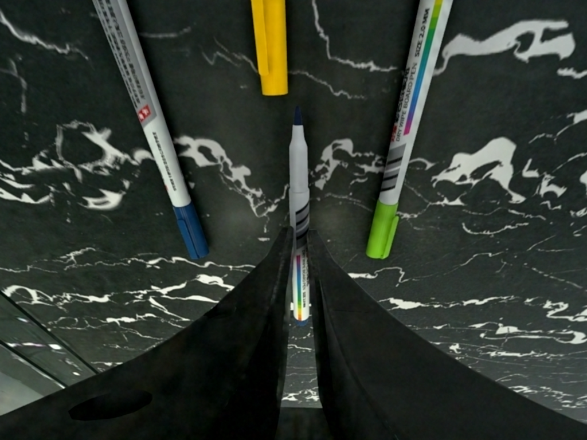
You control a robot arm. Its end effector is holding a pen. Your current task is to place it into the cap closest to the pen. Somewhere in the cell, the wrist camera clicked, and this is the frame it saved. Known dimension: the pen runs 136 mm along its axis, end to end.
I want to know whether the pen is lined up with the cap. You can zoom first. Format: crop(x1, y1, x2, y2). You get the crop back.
crop(230, 70, 360, 200)
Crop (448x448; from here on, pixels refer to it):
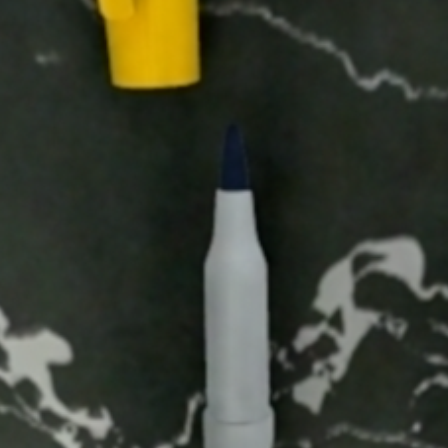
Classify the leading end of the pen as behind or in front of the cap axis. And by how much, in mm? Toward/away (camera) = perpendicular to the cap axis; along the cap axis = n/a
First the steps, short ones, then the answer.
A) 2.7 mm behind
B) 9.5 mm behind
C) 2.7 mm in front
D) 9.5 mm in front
Leading end at (232, 122), cap at (156, 81)
Gap along the axis ≈ 3.6 mm
Pushed straight in, it lands at (231, 88)
Its miss has a component of 10.8 px toward the viewer
Scale that way ≈ 1.14 px/mm
Offset = 10.8 / 1.14 = 9.5 mm
=> D
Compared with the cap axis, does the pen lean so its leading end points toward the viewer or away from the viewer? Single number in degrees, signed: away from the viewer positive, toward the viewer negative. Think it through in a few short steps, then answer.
Leading end at (232, 122)
30 mm back along its center line: (237, 364)
If it were straight, that would be at (237, 356)
The difference has a component of 9.4 px toward the viewer
At about 3.04 px/mm, that's 9.4 / 3.04 = 3.1 mm
Its tail end leans asin(3.1 / 30) = 6° that way, so its leading end points away from the viewer
=> 6
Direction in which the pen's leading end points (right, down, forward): [-0.03, -0.87, -0.50]
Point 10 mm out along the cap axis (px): (162, 165)
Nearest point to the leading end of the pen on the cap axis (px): (158, 113)
